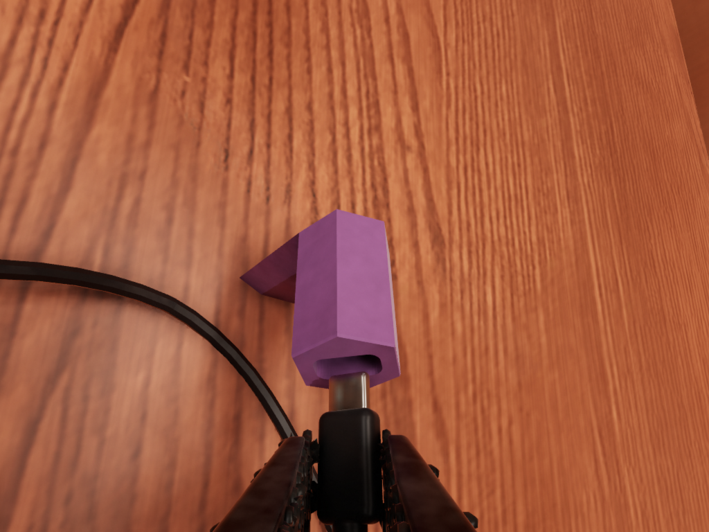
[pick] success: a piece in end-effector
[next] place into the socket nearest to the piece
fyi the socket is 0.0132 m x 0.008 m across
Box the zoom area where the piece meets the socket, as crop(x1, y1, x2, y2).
crop(200, 272, 460, 532)
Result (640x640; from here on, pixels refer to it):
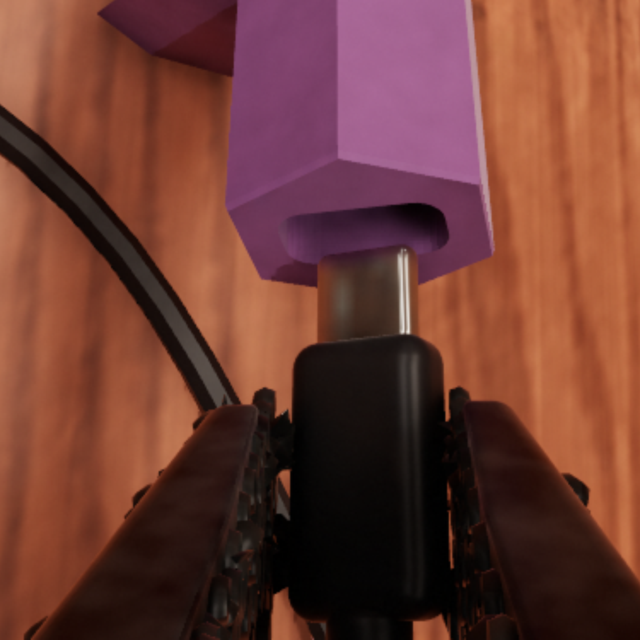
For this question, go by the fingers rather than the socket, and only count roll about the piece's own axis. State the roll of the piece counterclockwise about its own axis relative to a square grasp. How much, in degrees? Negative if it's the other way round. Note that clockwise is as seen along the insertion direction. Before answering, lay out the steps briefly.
Across its leading end, its midline runs from (320, 257) to (414, 243)
Square in the fingers, that would run from (314, 251) to (419, 249)
So it's rolled about 25° counterclockwise
Final answer: 25
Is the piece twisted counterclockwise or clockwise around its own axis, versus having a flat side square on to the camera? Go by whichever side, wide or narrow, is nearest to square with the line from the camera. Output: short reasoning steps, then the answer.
Across its leading end, its midline runs from (320, 257) to (414, 243)
Square to the camera, that would run from (314, 251) to (419, 249)
So it's rolled about 25° counterclockwise
Final answer: counterclockwise
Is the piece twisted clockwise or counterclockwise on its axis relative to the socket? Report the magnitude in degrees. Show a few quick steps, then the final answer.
Across its leading end, its midline runs from (320, 257) to (414, 243)
Matched to the socket, that would run from (315, 253) to (418, 247)
So it's rolled about 16° counterclockwise
Final answer: counterclockwise, 16°
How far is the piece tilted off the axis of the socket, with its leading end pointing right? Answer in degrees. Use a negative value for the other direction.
1
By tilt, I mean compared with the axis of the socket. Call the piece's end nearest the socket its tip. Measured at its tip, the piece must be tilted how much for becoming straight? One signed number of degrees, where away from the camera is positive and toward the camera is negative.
+13°
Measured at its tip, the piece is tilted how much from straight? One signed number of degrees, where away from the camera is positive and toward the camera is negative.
-13°
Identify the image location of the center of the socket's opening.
(364, 234)
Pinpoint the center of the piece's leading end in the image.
(367, 250)
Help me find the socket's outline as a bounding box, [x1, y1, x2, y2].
[279, 203, 448, 263]
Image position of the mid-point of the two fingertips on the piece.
(364, 473)
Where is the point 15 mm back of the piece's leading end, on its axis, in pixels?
(368, 452)
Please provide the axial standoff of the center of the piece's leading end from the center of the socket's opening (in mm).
1.4 mm
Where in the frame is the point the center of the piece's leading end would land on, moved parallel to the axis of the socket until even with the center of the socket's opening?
(366, 234)
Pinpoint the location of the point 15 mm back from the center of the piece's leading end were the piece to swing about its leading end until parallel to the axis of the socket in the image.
(370, 440)
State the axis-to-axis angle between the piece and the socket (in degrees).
13°
